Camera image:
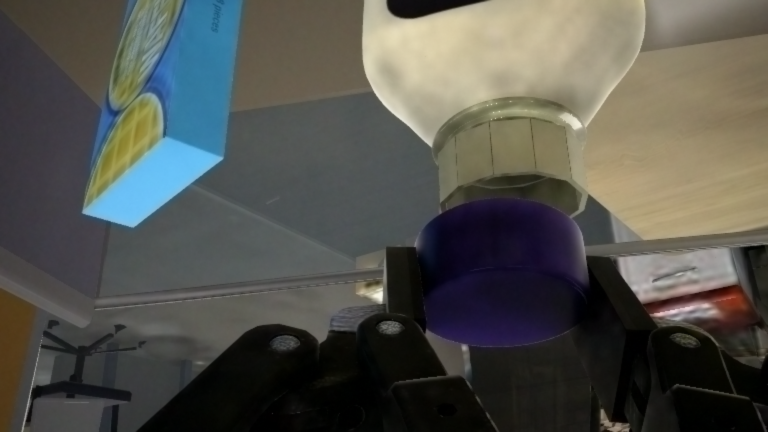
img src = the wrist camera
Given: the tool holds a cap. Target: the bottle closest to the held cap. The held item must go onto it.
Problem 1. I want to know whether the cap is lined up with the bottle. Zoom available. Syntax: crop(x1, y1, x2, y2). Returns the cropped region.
crop(380, 70, 720, 410)
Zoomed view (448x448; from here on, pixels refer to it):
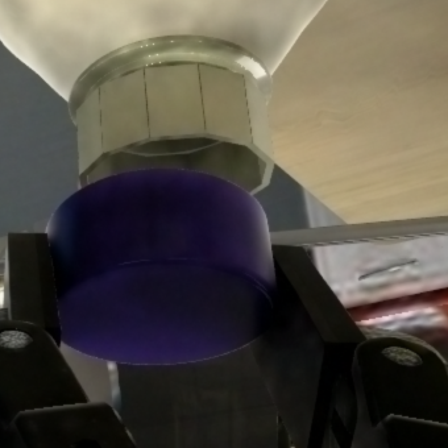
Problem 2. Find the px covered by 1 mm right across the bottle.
5.4
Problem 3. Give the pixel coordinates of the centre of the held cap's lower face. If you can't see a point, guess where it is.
[152, 232]
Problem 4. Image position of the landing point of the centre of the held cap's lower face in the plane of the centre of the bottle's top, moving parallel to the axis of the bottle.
[148, 182]
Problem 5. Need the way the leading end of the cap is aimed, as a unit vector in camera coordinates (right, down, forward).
[0.02, -0.83, 0.56]
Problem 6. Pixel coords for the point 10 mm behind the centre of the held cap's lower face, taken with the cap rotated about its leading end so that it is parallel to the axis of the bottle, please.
[157, 284]
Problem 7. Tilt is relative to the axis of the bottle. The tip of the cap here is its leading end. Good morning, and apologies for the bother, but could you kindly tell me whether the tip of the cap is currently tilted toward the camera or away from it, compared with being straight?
Away
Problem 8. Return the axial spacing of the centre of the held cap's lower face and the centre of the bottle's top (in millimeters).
10
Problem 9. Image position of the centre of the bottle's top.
[175, 180]
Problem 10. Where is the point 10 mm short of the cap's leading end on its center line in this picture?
[156, 280]
